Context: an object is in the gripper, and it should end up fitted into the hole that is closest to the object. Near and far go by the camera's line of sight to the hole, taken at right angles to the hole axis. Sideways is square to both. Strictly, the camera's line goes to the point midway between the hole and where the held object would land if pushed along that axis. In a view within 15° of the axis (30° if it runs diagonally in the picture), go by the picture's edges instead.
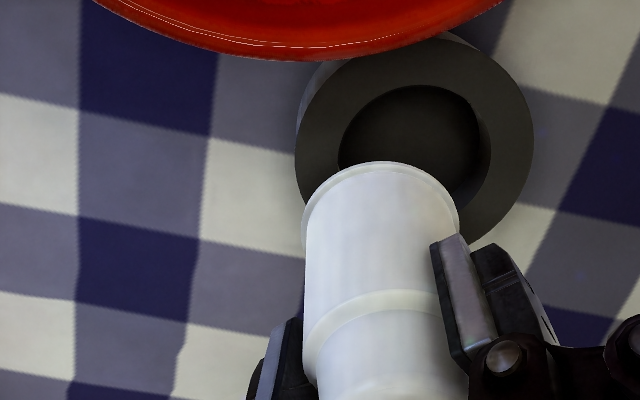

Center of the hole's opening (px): [414, 160]
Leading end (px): [378, 229]
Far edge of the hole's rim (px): [434, 224]
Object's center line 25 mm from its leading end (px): [385, 283]
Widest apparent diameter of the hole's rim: 156 px
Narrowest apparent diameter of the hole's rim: 140 px
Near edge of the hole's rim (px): [391, 89]
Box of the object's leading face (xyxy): [301, 159, 457, 289]
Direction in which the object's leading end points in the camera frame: [0.02, -0.50, 0.86]
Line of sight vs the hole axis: 24 degrees
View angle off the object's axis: 34 degrees
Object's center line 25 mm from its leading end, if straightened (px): [390, 276]
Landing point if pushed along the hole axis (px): [374, 209]

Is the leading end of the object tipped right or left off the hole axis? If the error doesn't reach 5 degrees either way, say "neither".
neither

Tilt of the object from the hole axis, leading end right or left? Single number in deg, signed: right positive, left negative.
4

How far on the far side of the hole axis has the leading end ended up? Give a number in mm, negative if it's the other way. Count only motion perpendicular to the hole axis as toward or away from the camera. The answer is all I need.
11.2

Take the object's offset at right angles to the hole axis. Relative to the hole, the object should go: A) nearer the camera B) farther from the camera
A

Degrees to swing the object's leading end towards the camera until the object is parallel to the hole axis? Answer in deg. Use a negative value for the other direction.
-4
